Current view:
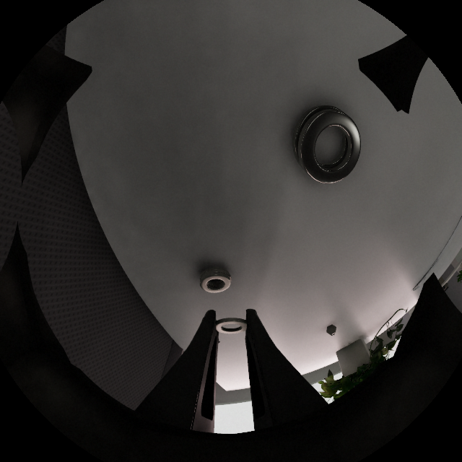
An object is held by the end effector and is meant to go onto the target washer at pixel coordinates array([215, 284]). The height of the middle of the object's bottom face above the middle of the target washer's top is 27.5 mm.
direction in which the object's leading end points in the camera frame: [-0.02, -0.61, 0.79]
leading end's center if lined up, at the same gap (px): [219, 324]

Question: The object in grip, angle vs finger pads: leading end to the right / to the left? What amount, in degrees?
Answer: Unclear from this view: somewhere between 24° left and 39° right. A closer look or another angle would help.
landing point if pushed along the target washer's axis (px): [225, 285]

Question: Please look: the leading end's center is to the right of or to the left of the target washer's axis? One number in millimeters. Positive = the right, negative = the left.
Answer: 6.2

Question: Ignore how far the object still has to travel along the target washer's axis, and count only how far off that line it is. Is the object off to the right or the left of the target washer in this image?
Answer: The right
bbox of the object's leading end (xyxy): [213, 317, 249, 331]

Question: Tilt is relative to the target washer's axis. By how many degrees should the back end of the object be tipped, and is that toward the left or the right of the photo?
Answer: 6°, toward the right.

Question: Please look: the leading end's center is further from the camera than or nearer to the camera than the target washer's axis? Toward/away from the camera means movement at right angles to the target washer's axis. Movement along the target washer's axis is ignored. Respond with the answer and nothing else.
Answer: further
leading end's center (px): [231, 324]
